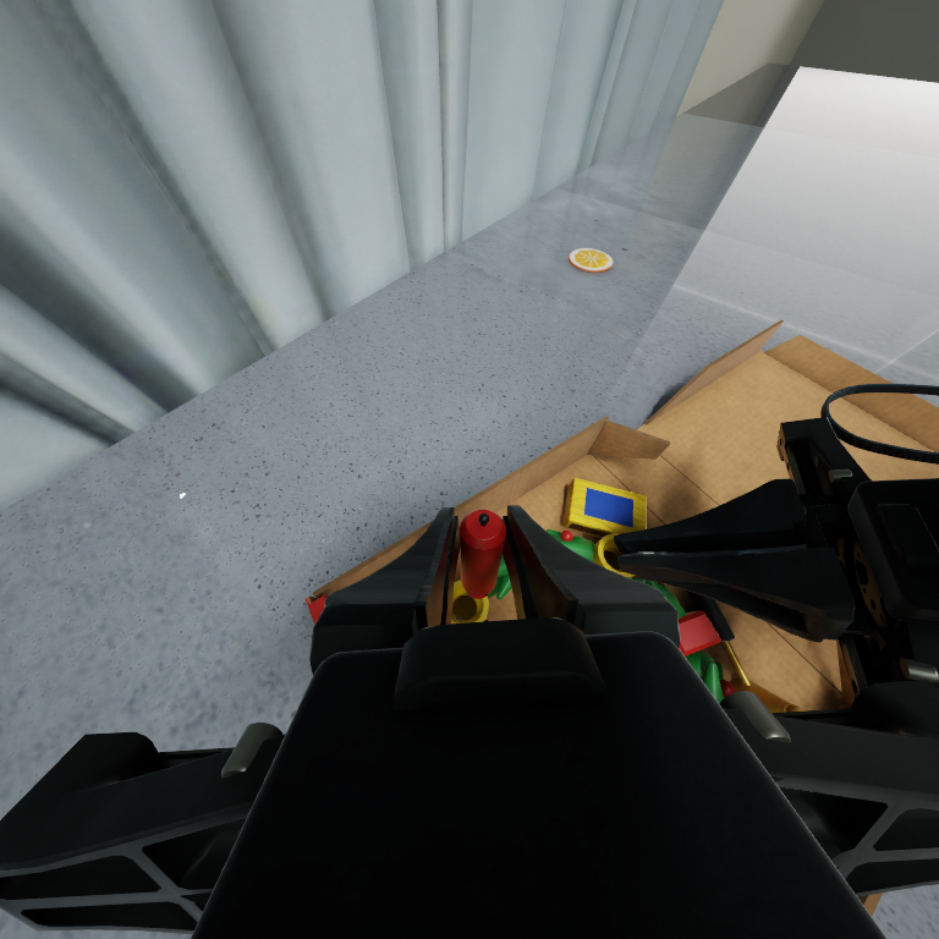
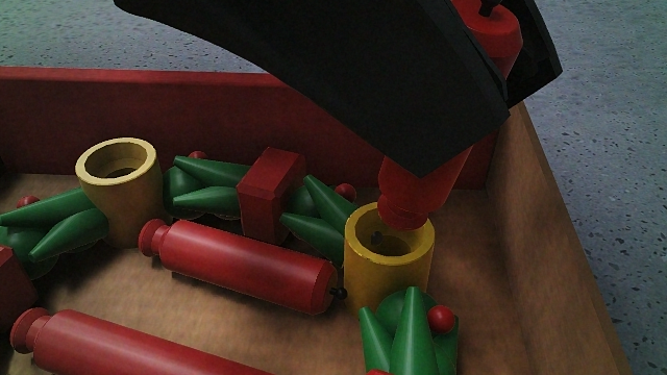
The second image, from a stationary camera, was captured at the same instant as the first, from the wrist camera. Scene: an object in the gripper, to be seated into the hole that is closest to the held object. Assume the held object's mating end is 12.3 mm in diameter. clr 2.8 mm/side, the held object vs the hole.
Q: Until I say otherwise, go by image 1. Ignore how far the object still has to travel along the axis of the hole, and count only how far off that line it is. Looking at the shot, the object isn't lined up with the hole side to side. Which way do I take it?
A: Left

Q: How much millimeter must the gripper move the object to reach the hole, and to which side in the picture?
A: 6.0 mm to the left

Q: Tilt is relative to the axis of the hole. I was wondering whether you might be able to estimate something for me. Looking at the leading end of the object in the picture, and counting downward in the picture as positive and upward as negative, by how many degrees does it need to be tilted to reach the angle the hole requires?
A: -12°

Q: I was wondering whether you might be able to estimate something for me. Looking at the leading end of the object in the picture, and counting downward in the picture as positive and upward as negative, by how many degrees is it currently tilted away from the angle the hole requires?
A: +12°

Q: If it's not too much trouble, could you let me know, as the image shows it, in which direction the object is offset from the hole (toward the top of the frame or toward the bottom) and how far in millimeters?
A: Toward the top of the frame, 5.7 mm

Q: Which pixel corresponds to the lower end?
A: (478, 586)

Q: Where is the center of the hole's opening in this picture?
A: (464, 604)

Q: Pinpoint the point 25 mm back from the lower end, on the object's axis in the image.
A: (480, 562)

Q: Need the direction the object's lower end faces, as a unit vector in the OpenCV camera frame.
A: [-0.01, 0.68, 0.73]

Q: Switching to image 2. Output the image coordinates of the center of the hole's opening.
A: (390, 230)

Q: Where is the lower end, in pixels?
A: (400, 214)

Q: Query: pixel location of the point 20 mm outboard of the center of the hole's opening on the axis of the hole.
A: (395, 171)

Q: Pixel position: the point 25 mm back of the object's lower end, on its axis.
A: (432, 136)

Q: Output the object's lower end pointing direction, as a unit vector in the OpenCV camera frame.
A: [-0.17, 0.67, 0.73]

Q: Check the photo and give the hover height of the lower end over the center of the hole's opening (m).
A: 0.0137 m

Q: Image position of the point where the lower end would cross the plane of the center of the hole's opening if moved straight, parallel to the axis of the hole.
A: (396, 253)

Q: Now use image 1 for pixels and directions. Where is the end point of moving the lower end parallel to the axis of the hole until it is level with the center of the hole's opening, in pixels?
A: (476, 591)
